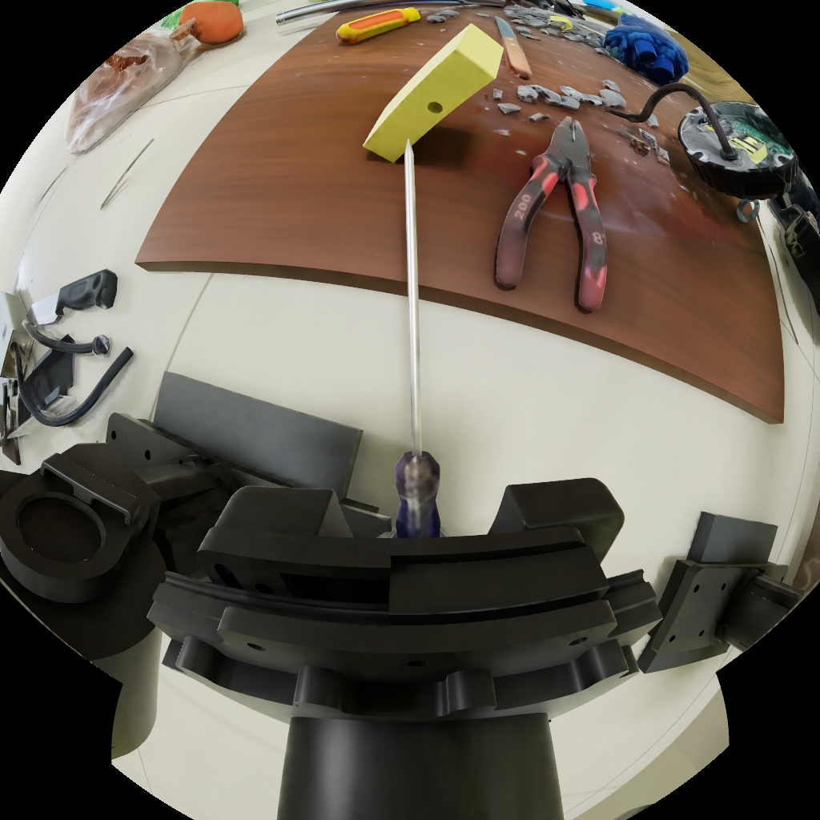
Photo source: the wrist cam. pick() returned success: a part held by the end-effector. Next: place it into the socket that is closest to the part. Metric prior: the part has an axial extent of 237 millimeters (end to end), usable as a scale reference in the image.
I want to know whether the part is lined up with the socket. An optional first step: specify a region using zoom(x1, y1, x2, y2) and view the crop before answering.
zoom(360, 70, 480, 190)
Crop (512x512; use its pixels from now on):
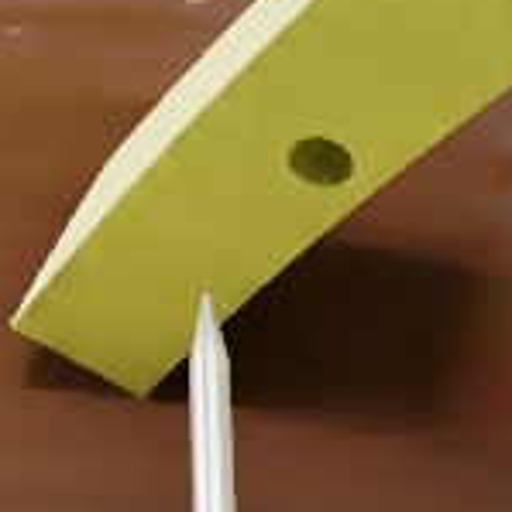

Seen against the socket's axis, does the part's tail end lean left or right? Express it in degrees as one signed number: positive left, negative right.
-18.9

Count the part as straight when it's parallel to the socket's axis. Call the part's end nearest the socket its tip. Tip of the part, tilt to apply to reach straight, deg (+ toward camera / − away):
-9.0°

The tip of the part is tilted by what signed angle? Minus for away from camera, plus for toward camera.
+9.0°

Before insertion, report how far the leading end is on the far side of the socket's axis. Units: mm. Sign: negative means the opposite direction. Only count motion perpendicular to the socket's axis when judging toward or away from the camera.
3.3

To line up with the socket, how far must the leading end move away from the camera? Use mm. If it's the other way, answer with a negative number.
-3.3

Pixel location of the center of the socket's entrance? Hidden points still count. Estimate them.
[320, 162]

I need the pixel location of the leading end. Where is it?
[206, 295]

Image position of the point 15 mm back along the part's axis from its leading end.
[210, 393]

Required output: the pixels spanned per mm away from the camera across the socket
5.9

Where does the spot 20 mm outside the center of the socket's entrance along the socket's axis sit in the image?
[283, 240]

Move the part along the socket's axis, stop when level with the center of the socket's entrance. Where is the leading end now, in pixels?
[271, 164]

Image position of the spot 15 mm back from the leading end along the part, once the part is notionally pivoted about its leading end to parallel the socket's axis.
[170, 372]
